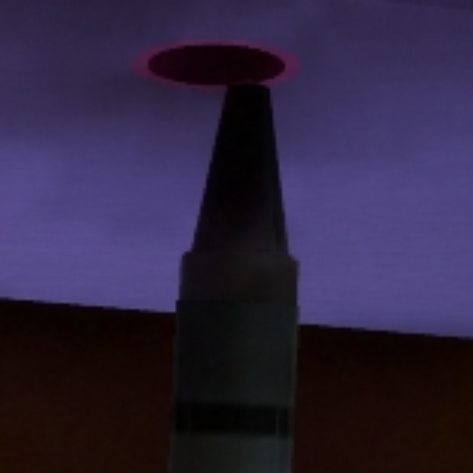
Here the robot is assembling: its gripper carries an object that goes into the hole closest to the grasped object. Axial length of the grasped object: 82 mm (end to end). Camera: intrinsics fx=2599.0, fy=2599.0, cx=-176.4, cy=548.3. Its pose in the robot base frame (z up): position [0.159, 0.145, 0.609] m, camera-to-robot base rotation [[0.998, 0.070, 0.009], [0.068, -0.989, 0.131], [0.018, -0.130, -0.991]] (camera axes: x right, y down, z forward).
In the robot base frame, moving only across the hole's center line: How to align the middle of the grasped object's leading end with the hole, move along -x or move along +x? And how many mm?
-x, 2.3 mm
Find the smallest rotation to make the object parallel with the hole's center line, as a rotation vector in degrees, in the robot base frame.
[-5, 0, 1]
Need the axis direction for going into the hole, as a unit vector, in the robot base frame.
[-0.03, 1.00, 0.00]
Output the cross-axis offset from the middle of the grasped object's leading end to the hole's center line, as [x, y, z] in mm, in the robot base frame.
[-2.3, -0.1, 0.7]
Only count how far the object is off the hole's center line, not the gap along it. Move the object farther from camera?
No
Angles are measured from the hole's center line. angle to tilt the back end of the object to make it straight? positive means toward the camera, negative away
+5.0°
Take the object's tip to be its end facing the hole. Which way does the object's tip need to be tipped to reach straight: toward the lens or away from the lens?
Away from the lens, by 5.0°.
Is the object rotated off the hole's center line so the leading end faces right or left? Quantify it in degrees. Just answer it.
Right, 1.5 degrees
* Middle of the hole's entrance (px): (216, 65)
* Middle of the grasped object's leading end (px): (248, 79)
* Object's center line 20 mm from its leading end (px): (233, 379)
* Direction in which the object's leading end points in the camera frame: [0.06, -1.00, 0.04]
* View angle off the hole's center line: 71.8 degrees
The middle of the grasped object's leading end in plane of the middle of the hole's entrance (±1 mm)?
Yes
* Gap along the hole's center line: 0.6 mm
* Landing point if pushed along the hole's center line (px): (248, 70)
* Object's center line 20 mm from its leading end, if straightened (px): (242, 375)
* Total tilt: 5.2 degrees
